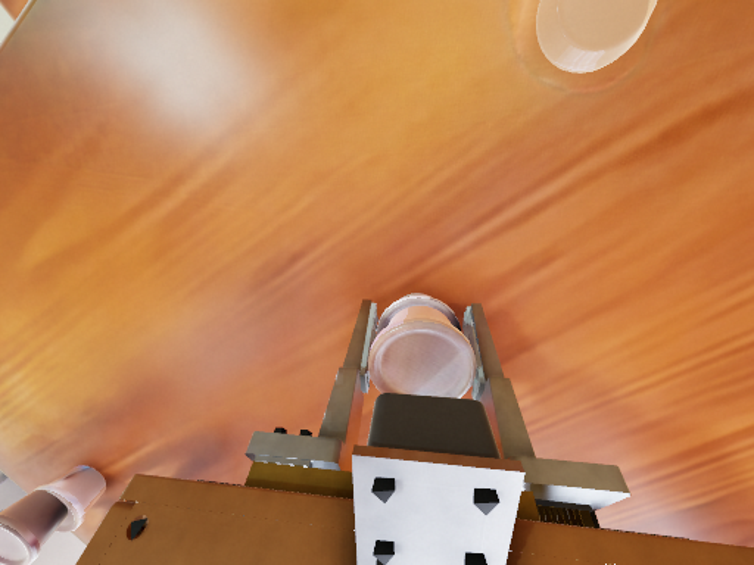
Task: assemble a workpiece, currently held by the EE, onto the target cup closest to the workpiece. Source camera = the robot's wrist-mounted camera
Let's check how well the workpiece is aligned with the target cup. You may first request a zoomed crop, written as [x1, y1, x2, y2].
[360, 260, 520, 420]
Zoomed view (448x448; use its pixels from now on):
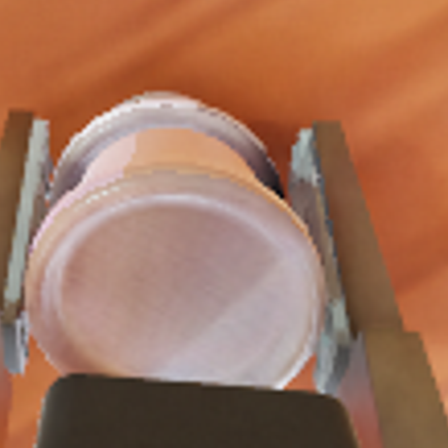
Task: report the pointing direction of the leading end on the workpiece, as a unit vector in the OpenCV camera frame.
[0.12, -0.37, 0.92]
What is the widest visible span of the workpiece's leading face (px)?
184 px
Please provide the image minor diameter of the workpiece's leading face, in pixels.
158 px
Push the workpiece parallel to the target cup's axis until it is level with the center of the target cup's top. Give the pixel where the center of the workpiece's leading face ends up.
[167, 197]
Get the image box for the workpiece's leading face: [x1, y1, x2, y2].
[77, 124, 261, 283]
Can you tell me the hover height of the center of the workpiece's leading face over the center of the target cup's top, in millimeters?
3.8 mm
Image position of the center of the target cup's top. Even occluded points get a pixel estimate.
[165, 221]
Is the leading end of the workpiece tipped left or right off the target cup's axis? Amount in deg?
right, 1 degree
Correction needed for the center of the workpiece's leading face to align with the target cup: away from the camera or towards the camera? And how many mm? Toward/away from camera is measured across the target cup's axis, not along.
away, 4.5 mm
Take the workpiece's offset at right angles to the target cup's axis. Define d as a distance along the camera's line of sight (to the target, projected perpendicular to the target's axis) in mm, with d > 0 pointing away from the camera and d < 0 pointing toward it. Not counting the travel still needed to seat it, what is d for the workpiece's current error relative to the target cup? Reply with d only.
-4.5
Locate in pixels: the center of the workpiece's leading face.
[168, 207]
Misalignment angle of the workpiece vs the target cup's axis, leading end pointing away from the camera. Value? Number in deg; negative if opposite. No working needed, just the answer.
-6
